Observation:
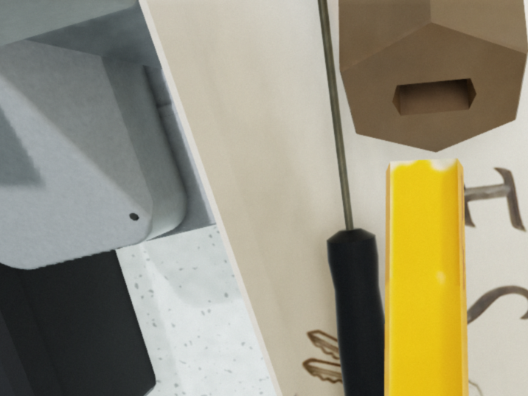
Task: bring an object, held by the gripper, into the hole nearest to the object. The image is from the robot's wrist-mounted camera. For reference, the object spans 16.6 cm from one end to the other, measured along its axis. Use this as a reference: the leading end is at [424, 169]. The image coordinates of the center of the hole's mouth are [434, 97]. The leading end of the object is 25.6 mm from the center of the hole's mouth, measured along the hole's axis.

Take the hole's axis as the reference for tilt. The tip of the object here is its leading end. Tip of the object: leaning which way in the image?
Right

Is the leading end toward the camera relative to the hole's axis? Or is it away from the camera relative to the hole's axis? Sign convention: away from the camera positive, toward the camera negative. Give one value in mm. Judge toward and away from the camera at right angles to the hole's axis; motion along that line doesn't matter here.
-10.7

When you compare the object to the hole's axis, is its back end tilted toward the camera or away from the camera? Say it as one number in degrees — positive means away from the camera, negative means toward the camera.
1
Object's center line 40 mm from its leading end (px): [425, 347]
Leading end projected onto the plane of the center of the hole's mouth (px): [419, 68]
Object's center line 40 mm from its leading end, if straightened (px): [433, 346]
